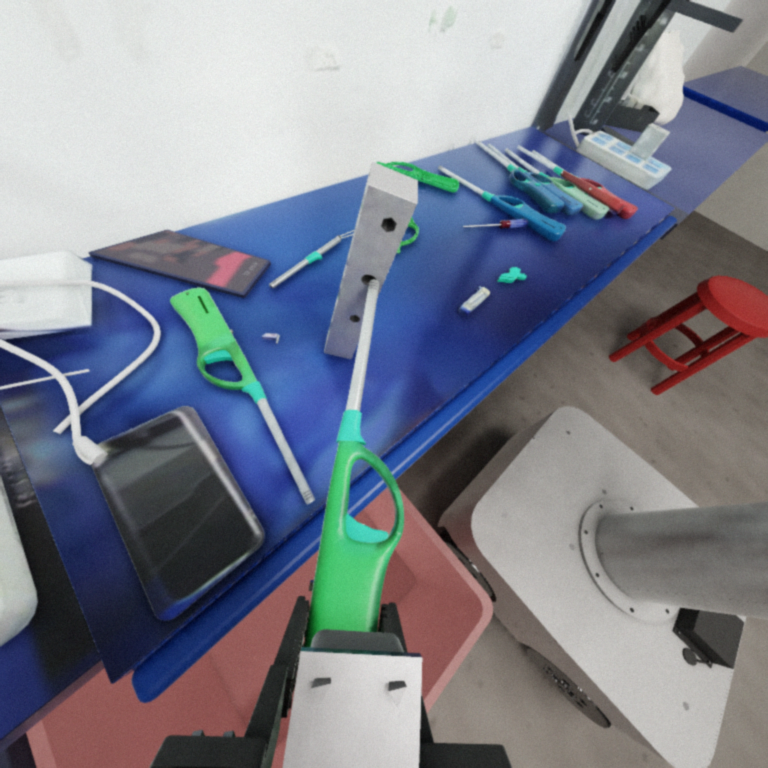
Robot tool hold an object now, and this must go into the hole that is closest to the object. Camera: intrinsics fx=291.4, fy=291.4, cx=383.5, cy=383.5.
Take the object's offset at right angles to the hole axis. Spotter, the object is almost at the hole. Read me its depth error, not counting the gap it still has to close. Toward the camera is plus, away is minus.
+1.7 mm
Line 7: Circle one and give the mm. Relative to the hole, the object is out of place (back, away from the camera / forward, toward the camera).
Forward, toward the camera, 1.7 mm
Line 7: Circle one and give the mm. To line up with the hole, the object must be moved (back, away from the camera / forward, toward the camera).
Back, away from the camera, 1.7 mm
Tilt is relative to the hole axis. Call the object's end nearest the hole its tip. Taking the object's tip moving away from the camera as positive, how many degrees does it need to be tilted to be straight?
5°
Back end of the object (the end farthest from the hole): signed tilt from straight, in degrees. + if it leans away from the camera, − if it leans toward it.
5°
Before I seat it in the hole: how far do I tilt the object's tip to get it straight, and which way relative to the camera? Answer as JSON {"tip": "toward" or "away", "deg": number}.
{"tip": "away", "deg": 5}
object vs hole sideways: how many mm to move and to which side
4.7 mm, left
